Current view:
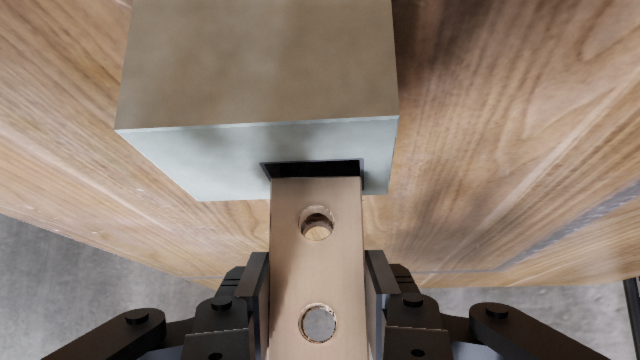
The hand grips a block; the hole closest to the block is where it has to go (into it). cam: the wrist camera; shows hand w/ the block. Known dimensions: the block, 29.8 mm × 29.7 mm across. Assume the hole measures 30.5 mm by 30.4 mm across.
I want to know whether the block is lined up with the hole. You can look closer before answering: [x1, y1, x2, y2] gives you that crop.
[180, 60, 480, 360]
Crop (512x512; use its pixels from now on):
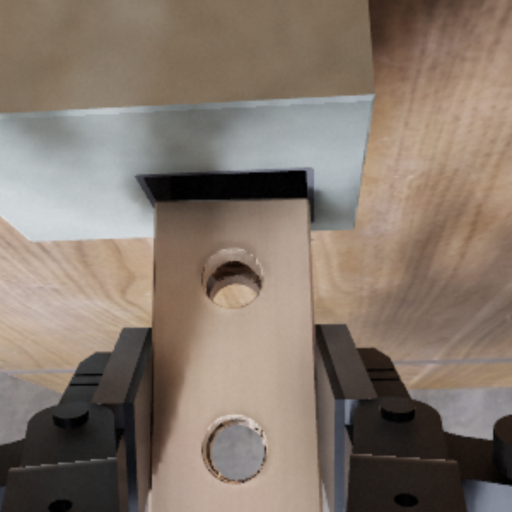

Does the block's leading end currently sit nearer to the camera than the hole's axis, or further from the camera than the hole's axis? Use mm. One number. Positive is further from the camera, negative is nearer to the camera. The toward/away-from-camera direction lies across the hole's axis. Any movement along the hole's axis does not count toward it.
6.5

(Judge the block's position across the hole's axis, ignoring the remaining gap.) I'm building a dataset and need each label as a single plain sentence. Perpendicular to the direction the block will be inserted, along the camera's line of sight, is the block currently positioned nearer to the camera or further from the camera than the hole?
It is positioned further from the camera.

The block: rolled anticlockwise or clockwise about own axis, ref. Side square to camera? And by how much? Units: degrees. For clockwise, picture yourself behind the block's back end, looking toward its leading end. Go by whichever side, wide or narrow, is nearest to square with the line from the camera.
Anticlockwise, 1°

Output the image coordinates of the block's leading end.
(233, 221)

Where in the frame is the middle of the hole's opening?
(232, 201)

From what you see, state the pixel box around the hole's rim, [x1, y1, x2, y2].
[142, 170, 308, 226]

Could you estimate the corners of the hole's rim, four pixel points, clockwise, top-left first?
(142, 177), (306, 170), (308, 221), (170, 226)

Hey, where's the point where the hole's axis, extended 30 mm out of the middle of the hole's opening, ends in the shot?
(233, 349)

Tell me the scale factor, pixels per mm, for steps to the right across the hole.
4.9

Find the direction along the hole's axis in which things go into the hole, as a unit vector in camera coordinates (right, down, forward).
[-0.01, -0.94, 0.33]

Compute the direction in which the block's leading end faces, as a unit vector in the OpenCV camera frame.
[-0.01, -0.95, 0.32]

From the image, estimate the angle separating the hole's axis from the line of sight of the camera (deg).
70°

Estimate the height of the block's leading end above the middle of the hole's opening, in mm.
2.2 mm

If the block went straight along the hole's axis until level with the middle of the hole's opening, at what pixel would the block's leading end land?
(233, 211)
